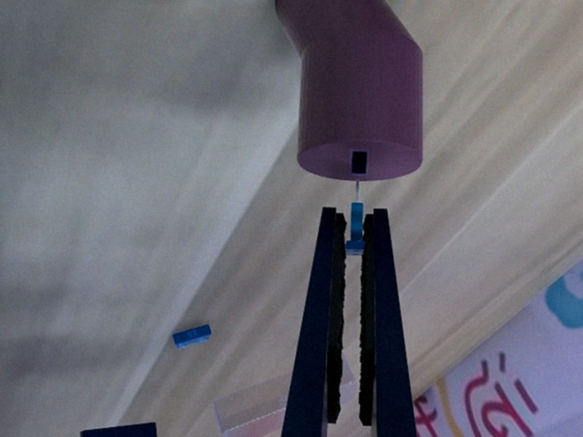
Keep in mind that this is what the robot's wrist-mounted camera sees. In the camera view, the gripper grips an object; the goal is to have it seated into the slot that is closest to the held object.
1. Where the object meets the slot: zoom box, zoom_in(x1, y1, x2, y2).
zoom_in(280, 120, 450, 290)
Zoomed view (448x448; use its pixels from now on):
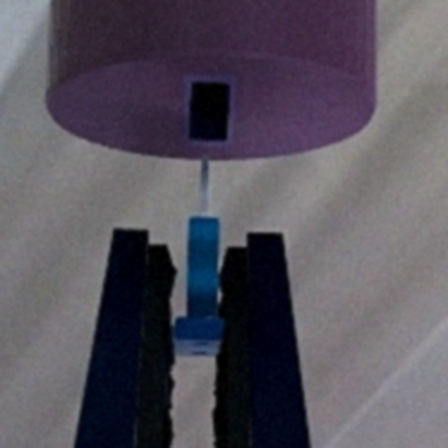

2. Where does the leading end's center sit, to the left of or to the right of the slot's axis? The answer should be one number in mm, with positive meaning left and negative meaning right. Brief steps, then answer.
Leading end at (204, 167), slot at (209, 113)
Gap along the axis ≈ 4.4 mm
Pushed straight in, it lands at (205, 126)
Its miss has a component of 3.2 px left
Scale that way ≈ 9.76 px/mm
Offset = 3.2 / 9.76 = 0.3 mm
Answer: 0.3

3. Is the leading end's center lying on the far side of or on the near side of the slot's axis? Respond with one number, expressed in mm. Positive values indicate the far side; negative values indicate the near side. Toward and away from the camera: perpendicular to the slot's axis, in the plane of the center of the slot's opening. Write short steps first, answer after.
Leading end at (204, 167), slot at (209, 113)
Gap along the axis ≈ 4.4 mm
Pushed straight in, it lands at (205, 126)
Its miss has a component of 14.0 px to the far side
Scale that way ≈ 3.07 px/mm
Offset = 14.0 / 3.07 = 4.6 mm
Answer: 4.6

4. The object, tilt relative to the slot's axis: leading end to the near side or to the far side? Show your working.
If it were straight, the object would be seen about 73° from end-on
It's seen about 79° from end-on
Its rear end leans 79 - 73 = 6° to the far side, so its leading end points to the near side
Answer: Near side

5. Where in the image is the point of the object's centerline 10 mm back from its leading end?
(202, 262)

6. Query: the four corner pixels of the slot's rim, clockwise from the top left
(189, 82), (230, 82), (227, 140), (189, 140)

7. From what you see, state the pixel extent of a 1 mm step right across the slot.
9.9

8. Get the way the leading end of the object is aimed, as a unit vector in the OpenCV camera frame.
[0.04, -0.99, 0.14]

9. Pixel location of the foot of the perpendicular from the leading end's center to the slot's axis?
(208, 154)

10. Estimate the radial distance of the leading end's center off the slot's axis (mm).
4.6 mm
